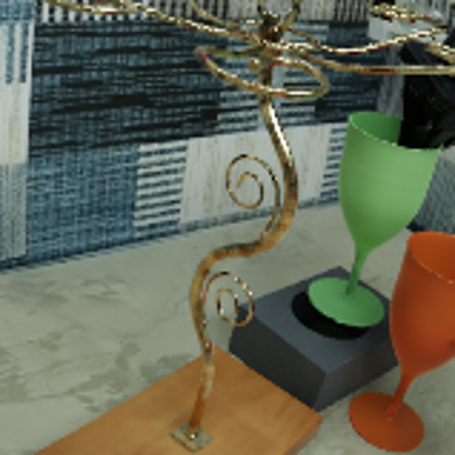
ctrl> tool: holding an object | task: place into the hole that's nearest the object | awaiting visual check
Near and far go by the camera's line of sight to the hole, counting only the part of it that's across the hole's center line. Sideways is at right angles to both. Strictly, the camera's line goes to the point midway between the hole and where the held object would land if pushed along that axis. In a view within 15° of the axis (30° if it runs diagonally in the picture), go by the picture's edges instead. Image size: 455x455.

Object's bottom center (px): [346, 302]
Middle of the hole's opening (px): [330, 313]
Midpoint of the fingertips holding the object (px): [404, 155]
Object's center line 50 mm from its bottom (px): [361, 254]
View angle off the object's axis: 61 degrees
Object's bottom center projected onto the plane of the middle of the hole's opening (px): [342, 313]
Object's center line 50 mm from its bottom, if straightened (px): [361, 254]
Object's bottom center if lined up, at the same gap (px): [334, 302]
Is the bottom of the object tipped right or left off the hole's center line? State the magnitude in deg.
0 degrees
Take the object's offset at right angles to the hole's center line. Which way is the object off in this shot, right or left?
It's off to the right.
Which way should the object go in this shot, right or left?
It should go left.
